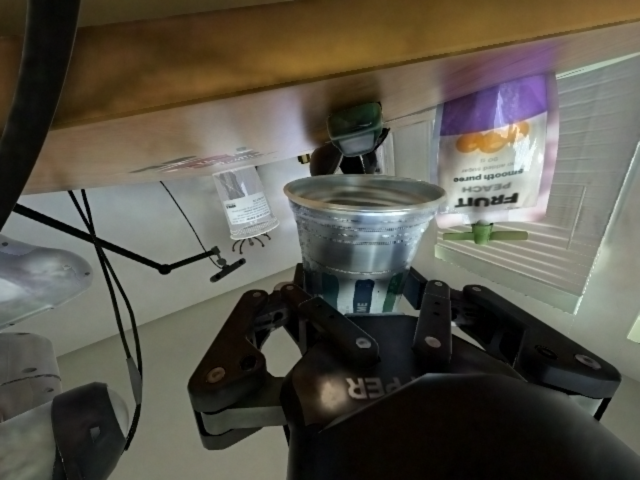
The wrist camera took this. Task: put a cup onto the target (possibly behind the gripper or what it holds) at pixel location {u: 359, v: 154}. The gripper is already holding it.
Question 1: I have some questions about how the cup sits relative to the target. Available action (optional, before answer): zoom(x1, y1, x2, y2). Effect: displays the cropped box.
zoom(230, 80, 490, 340)
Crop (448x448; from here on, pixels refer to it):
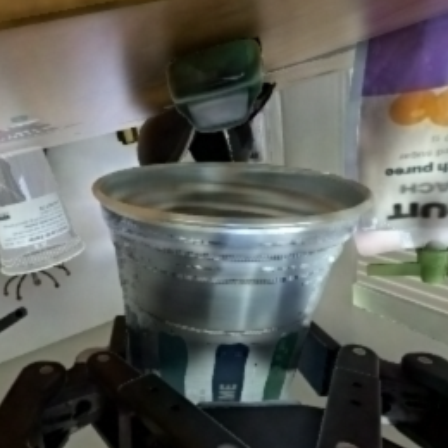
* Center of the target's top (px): (222, 128)
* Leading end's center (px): (224, 180)
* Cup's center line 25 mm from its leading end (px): (218, 243)
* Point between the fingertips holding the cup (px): (204, 324)
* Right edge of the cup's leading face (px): (365, 184)
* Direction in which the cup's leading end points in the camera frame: [0.00, -0.89, -0.45]
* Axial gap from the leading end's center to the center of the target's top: 17.3 mm
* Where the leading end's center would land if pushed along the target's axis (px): (217, 129)
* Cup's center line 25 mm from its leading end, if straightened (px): (232, 243)
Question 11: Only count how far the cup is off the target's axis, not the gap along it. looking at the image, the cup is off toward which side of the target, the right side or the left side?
the left side
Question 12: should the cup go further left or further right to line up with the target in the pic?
further right
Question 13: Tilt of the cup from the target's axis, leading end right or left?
Right
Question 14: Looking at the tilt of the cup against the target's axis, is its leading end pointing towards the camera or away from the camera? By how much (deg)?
1.7° towards
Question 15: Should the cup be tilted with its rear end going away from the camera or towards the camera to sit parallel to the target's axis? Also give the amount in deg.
1.7° towards
